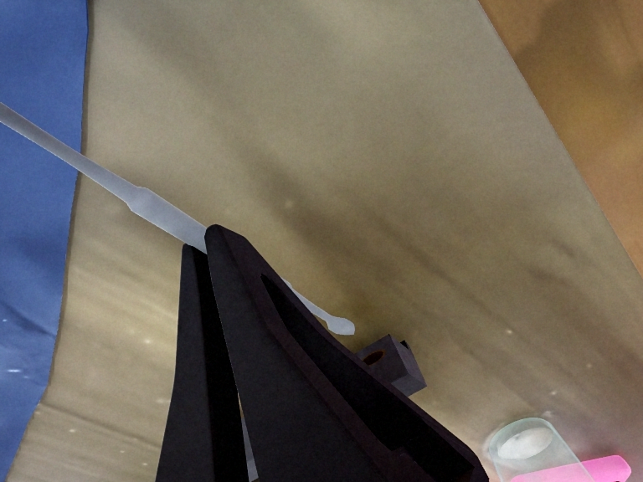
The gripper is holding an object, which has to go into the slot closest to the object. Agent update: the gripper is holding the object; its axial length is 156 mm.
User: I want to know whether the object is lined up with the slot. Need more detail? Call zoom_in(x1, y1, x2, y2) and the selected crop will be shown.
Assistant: zoom_in(310, 300, 410, 400)
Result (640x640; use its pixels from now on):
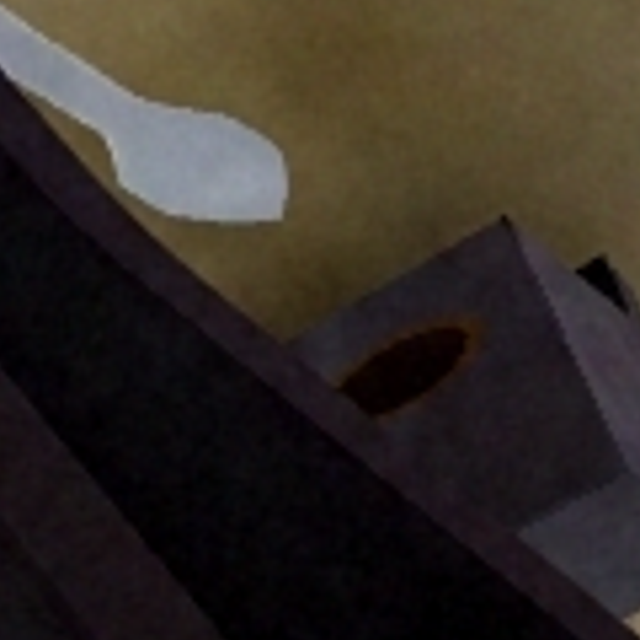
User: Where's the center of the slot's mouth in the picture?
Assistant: [398, 374]
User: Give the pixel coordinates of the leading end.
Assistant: [278, 216]
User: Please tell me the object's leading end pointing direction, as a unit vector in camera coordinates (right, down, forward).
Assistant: [0.45, 0.41, 0.80]
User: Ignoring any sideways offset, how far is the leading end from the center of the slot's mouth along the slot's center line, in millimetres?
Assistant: 8 mm
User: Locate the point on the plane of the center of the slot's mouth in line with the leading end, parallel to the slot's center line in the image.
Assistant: [329, 252]
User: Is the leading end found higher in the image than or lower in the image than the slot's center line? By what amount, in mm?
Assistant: 8 mm higher
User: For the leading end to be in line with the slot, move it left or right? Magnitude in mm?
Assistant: 4 mm right
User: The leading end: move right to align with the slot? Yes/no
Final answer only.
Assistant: Yes
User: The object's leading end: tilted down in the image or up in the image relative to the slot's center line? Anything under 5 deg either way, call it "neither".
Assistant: neither
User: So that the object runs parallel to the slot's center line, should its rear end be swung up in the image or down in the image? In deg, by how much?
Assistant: 0.9 deg up
